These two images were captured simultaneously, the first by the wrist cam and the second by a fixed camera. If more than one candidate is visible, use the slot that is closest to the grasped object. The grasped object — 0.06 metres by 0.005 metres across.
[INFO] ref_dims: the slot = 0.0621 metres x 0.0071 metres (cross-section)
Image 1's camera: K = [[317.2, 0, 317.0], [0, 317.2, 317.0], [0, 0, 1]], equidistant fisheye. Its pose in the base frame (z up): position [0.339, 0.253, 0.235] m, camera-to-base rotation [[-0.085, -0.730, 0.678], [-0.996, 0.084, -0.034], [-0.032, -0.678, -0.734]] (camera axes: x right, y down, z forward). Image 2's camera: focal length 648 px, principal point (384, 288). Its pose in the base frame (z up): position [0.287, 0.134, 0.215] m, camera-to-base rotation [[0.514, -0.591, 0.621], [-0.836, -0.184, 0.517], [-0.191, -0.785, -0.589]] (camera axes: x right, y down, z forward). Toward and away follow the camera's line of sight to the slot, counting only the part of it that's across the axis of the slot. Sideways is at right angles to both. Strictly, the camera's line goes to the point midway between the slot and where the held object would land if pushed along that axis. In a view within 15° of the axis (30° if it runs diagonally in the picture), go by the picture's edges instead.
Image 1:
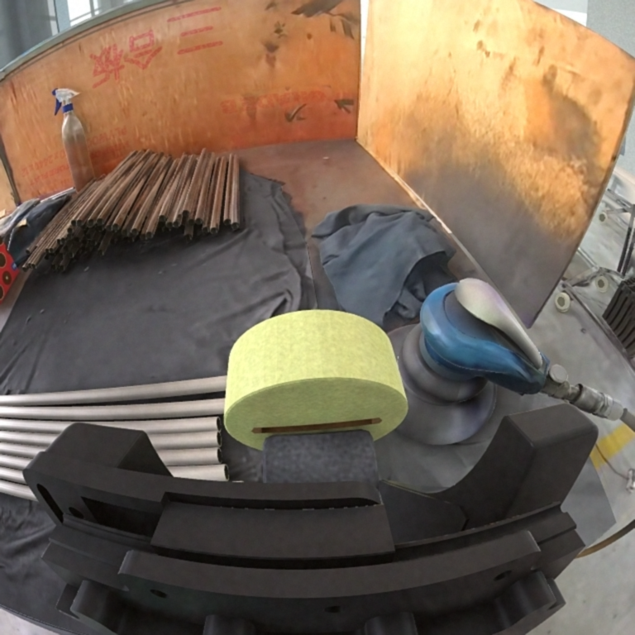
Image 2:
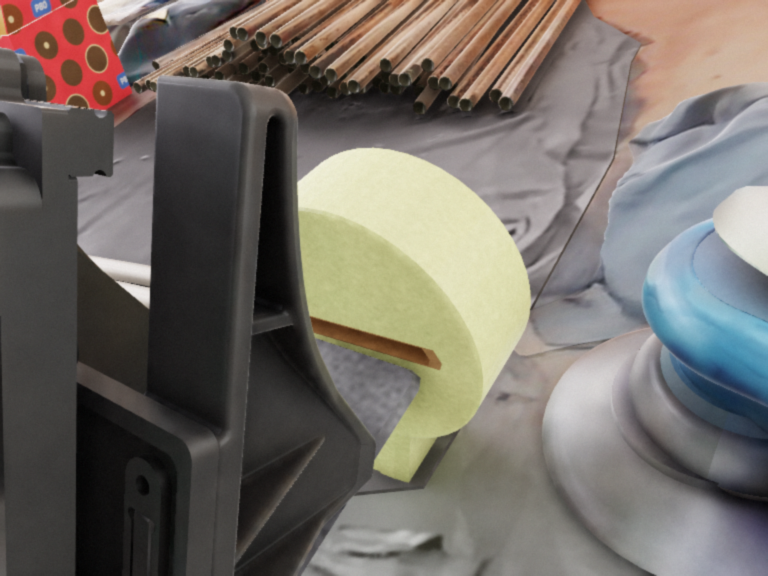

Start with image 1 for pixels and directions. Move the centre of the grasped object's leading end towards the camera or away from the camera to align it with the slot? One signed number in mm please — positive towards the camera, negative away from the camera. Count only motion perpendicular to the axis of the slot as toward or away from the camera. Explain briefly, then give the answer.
Image 1: leading end at (317, 432), slot at (317, 427)
Image 2: leading end at (350, 349), slot at (347, 334)
Let g be the gap along the axis, d the offset away from image 1's camera, and s the offset to the right in image 1
s ≈ -0.1 mm
In image 1 it looks 3.0 mm out along the axis: 0.92 g + 0.39 d = 3.0
In image 2 it looks 4.0 mm across the axis (right is positive): 0.66 d + 0.75 s = 4.0
Solving: g = 0.6 mm, d = 6.2 mm
Answer: 6.2
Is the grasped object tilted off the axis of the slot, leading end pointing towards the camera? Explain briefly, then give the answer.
Leading end at (317, 432)
20 mm back along its center line: (320, 467)
If it were straight, that would be at (320, 467)
The difference has a component of 0.9 px away from the camera
At about 0.5 px/mm, that's 0.9 / 0.5 = 1.8 mm
Its tail end leans asin(1.8 / 20) = 5° that way, so its leading end points towards the camera
Answer: yes
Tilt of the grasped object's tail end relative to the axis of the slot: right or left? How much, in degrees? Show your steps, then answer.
Leading end at (317, 432)
20 mm back along its center line: (320, 467)
If it were straight, that would be at (320, 467)
The difference has a component of 0.6 px left
At about 1.93 px/mm, that's 0.6 / 1.93 = 0.3 mm
Its tail end leans asin(0.3 / 20) = 1° that way, so its leading end points right
Answer: 1 degree left
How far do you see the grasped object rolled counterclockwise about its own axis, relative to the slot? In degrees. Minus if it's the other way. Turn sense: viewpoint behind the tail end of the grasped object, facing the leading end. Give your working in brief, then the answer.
Across its leading end, its midline runs from (266, 434) to (367, 428)
Matched to the slot, that would run from (267, 435) to (367, 427)
So it's rolled about 1° clockwise
Answer: -1
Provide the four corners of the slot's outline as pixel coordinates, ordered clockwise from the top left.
(258, 427), (375, 418), (374, 423), (260, 433)
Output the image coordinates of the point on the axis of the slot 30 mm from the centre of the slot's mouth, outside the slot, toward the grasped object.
(322, 481)
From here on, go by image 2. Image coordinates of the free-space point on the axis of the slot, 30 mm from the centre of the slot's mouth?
(293, 397)
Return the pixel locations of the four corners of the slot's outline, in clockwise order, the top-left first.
(274, 306), (427, 350), (431, 366), (280, 321)
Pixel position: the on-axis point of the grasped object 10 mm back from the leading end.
(334, 371)
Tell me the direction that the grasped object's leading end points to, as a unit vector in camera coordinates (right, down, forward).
[0.51, -0.66, 0.56]
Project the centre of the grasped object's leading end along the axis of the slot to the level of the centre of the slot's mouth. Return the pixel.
(351, 348)
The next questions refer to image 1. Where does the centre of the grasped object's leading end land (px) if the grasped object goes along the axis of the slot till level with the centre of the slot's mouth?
(317, 431)
